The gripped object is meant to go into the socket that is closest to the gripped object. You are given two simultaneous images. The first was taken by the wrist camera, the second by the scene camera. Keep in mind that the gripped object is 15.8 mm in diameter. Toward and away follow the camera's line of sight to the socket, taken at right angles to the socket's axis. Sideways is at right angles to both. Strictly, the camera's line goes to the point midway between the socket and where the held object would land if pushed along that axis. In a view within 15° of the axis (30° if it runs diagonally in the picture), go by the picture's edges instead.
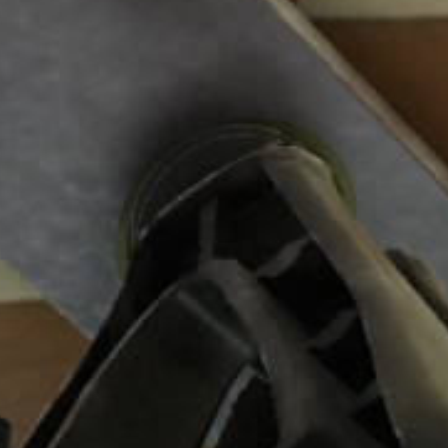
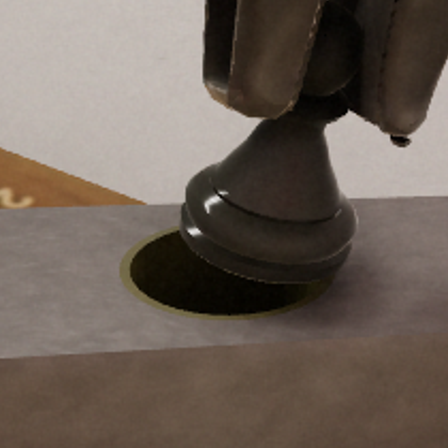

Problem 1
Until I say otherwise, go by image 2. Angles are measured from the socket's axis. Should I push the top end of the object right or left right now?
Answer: Left
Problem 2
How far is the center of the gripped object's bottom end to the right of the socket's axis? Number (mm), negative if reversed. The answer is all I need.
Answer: +3.0
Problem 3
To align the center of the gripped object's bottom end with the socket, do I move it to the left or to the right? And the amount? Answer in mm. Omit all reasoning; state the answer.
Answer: Left, 3.0 mm
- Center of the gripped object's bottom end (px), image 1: [232, 222]
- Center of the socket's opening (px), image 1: [237, 231]
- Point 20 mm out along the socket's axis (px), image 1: [318, 371]
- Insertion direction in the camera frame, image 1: [-0.28, -0.33, 0.90]
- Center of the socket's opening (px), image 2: [229, 267]
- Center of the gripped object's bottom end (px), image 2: [263, 240]
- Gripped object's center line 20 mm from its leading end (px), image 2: [316, 43]
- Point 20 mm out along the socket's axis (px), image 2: [239, 64]
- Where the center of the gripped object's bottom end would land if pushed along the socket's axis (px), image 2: [262, 269]
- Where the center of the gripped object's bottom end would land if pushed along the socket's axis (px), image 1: [221, 203]
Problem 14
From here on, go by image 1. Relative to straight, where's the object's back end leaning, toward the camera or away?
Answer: It's leaning toward the camera.
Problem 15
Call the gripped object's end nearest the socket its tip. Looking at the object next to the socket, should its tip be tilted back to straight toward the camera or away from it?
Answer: Its tip should be tilted back toward the camera.
